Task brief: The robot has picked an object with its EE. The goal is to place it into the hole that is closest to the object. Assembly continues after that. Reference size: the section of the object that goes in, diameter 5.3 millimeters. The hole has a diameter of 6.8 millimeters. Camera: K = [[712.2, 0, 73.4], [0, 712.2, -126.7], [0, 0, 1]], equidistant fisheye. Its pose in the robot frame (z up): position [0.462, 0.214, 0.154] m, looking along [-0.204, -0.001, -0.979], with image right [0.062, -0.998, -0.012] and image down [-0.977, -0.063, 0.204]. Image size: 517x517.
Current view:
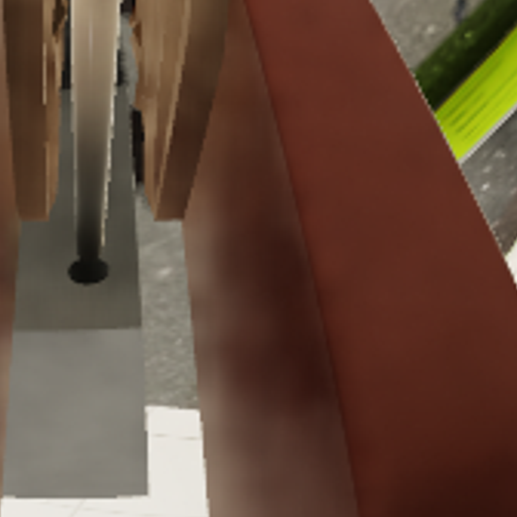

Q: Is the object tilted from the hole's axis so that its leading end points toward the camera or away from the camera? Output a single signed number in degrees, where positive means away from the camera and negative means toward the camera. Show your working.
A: If it were straight, the object would be seen about 48° from end-on
It's seen about 34° from end-on
Its tail end leans 48 - 34 = 14° toward the camera, so its leading end points away from the camera
Final answer: 14

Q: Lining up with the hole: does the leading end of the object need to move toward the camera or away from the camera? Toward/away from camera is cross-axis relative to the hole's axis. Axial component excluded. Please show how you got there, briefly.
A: Leading end at (89, 255), hole at (88, 270)
Gap along the axis ≈ 4.7 mm
Pushed straight in, it lands at (91, 276)
Its miss has a component of 5.6 px toward the camera
Scale that way ≈ 4.02 px/mm
Offset = 5.6 / 4.02 = 1.4 mm
Final answer: Away

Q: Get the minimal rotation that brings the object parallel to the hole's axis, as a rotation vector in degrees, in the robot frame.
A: [-2, 13, 5]

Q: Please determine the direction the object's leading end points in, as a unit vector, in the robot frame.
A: [-0.97, -0.06, -0.23]

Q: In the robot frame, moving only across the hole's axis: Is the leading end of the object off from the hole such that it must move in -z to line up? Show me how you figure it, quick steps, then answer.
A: Move right ≈ -0.3 mm, along [0.14, -0.99, -0.06]
Move away from the camera ≈ 1.4 mm, along [-0.01, 0.06, -1.00]
z: -0.3 × -0.06 + 1.4 × -1.0 = -1.4 mm
Final answer: Yes

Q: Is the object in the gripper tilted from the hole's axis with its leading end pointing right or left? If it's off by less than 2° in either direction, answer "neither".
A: Left

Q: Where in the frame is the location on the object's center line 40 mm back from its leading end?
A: (93, 73)

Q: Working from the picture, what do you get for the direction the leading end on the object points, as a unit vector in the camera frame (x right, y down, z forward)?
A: [0.00, 0.91, 0.42]

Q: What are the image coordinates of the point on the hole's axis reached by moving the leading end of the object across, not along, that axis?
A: (86, 250)
